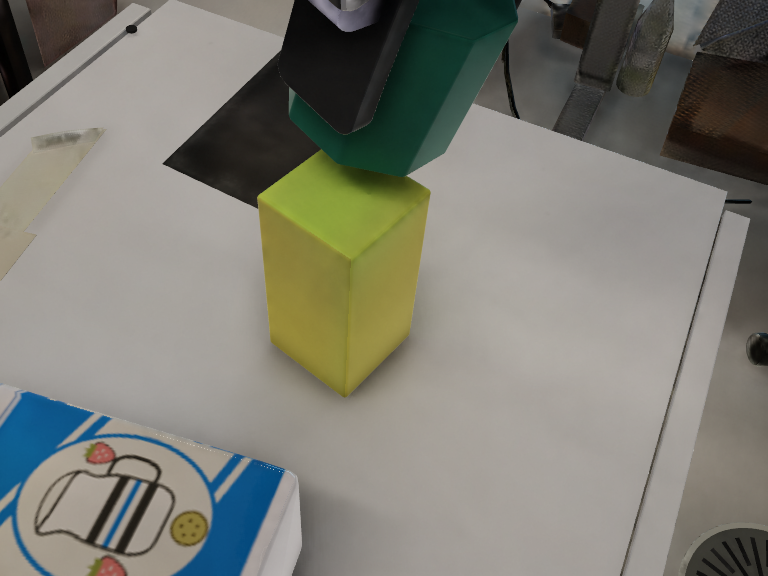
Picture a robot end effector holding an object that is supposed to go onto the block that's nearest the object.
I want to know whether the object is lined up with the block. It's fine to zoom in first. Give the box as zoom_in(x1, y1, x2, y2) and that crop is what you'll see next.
zoom_in(170, 0, 580, 410)
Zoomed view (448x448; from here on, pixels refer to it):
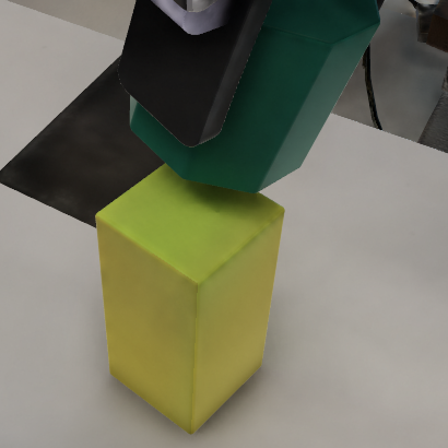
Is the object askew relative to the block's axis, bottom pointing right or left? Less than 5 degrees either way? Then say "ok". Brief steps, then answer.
Bottom at (215, 123)
10 mm back along its center line: (230, 89)
If it were straight, that would be at (217, 85)
The difference has a component of 12.5 px right
At about 4.86 px/mm, that's 12.5 / 4.86 = 2.6 mm
Its top leans asin(2.6 / 10) = 15° that way, so its bottom points left
Answer: left
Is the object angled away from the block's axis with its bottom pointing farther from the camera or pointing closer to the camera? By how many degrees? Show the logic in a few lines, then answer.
Bottom at (215, 123)
10 mm back along its center line: (230, 89)
If it were straight, that would be at (217, 85)
The difference has a component of 1.7 px closer to the camera
At about 3.0 px/mm, that's 1.7 / 3.0 = 0.6 mm
Its top leans asin(0.6 / 10) = 3° that way, so its bottom points farther from the camera
Answer: 3 degrees farther
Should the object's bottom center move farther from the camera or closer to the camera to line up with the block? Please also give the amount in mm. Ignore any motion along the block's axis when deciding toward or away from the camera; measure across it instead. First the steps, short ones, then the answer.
Bottom at (215, 123), block at (191, 210)
Gap along the axis ≈ 10.9 mm
Pushed straight on, it lands at (213, 162)
Its miss has a component of 48.5 px farther from the camera
Scale that way ≈ 3.15 px/mm
Offset = 48.5 / 3.15 = 15.4 mm
Answer: 15.4 mm closer
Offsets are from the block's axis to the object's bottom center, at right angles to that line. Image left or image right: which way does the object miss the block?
Image right
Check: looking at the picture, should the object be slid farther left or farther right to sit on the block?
Farther left
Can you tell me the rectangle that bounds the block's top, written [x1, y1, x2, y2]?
[92, 145, 288, 285]
